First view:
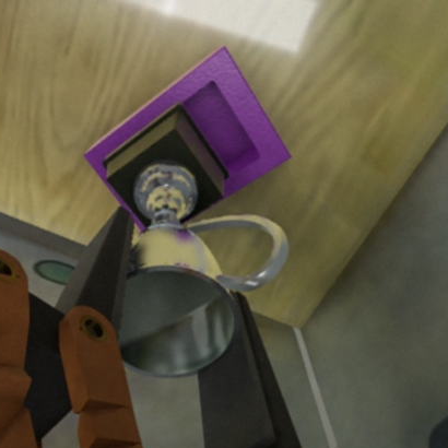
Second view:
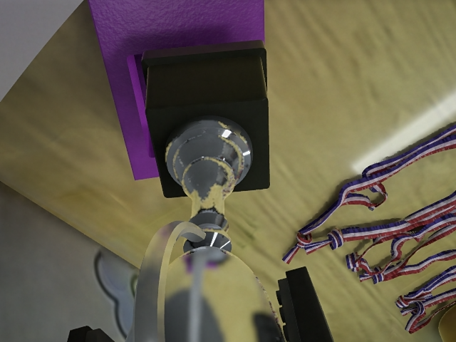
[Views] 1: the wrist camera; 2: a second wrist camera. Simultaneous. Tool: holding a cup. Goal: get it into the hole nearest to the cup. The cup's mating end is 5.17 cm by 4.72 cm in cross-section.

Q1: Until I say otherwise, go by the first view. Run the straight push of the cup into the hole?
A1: Not yet. Swing the cup's tail end 4 deg to the left and 4 deg toward the top of the picture, pivoting on its leading end. Shift the cup 1.58 cm to the right and 0.36 cm toward the top of the picture. Then slide it straight in.
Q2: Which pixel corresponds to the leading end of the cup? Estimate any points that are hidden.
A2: (165, 165)
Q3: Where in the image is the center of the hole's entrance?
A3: (195, 148)
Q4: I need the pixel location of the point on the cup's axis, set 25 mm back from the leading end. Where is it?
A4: (164, 181)
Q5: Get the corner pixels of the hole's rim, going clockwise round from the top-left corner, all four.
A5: (131, 140), (213, 79), (261, 156), (180, 208)
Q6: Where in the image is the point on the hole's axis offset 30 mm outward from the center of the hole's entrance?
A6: (195, 160)
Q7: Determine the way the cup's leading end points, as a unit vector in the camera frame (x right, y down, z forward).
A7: [0.10, -0.52, 0.85]
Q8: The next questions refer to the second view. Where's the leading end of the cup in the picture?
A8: (209, 103)
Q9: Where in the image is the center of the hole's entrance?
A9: (192, 104)
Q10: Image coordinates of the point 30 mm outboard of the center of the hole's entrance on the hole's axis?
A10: (198, 137)
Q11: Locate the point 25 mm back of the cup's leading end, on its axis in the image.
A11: (211, 137)
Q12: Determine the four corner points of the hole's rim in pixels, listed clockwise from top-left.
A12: (125, 55), (242, 41), (247, 144), (149, 158)
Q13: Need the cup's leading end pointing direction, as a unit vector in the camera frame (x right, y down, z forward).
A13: [-0.06, -0.63, 0.78]
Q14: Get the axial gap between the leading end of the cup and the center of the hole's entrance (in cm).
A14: 2.75
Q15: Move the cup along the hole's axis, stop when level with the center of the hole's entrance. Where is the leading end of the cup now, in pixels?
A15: (202, 74)
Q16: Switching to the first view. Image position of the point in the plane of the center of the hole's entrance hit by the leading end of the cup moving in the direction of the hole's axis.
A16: (169, 153)
